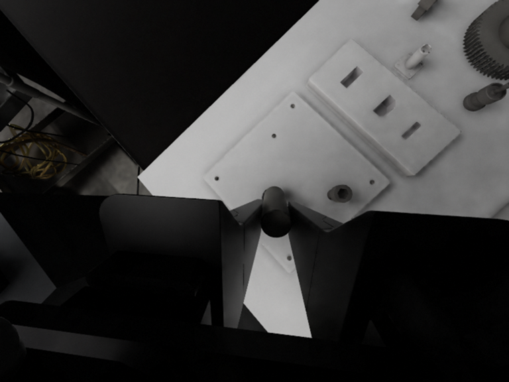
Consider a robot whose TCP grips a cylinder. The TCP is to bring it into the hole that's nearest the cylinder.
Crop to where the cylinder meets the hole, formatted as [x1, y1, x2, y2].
[220, 150, 320, 250]
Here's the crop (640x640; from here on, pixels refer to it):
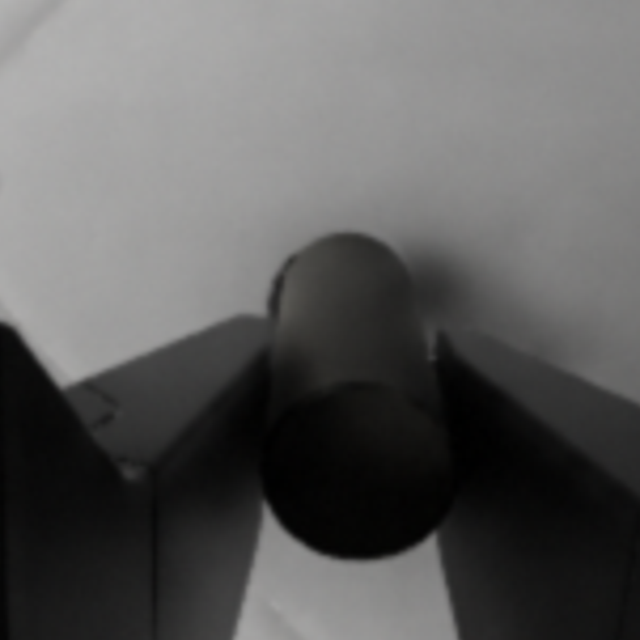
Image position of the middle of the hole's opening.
(334, 306)
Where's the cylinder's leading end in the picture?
(346, 293)
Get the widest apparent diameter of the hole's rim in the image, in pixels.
132
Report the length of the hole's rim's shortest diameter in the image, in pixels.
130
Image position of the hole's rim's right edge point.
(401, 306)
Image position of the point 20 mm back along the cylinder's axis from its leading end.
(350, 350)
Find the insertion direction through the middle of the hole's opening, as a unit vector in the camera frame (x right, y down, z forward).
[0.09, 0.06, 0.99]
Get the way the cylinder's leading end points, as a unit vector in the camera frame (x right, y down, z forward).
[0.09, -0.27, 0.96]
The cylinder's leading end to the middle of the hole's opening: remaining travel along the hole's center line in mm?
Hard to tell when looking along the axis: about 3 to 19 mm. A side view would help.
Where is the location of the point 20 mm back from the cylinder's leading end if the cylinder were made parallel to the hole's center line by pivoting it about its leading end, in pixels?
(351, 288)
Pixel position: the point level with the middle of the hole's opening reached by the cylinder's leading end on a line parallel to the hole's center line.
(345, 295)
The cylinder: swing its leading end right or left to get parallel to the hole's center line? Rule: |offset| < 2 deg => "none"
none
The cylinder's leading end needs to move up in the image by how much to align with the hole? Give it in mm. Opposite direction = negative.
-1.5
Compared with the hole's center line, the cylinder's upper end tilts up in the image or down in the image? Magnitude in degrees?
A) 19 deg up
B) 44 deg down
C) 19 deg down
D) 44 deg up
C
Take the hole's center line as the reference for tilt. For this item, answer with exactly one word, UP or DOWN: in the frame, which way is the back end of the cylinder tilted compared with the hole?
DOWN
